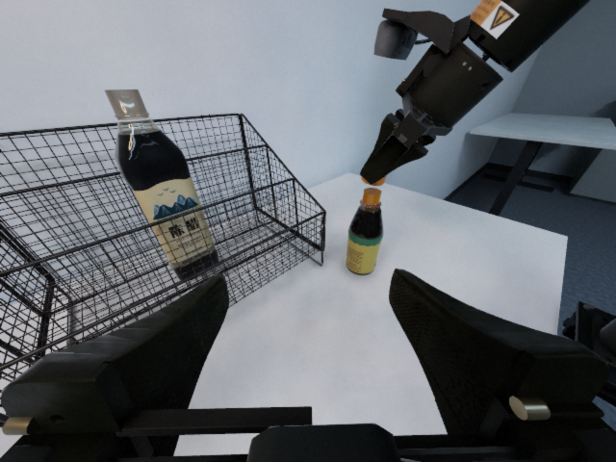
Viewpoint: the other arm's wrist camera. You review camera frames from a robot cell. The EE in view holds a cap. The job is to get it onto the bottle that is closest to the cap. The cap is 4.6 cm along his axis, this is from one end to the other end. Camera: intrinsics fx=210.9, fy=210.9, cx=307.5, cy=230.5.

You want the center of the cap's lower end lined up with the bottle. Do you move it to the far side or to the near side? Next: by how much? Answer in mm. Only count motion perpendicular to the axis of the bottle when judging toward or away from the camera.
Can't tell exactly from this view: somewhere between 4.0 mm to the far side and 19.0 mm to the far side. I'd look again from closer, or from another side.
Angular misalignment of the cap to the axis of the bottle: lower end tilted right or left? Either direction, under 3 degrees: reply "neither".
Left
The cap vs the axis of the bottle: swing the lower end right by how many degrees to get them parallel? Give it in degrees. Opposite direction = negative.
8
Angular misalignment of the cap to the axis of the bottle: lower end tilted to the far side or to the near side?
Far side
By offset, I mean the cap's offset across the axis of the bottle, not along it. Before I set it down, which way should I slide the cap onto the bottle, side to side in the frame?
Right
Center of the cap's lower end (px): (372, 180)
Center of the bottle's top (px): (372, 191)
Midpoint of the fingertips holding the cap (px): (370, 172)
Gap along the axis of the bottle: 20.3 mm
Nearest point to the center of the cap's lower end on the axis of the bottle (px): (374, 177)
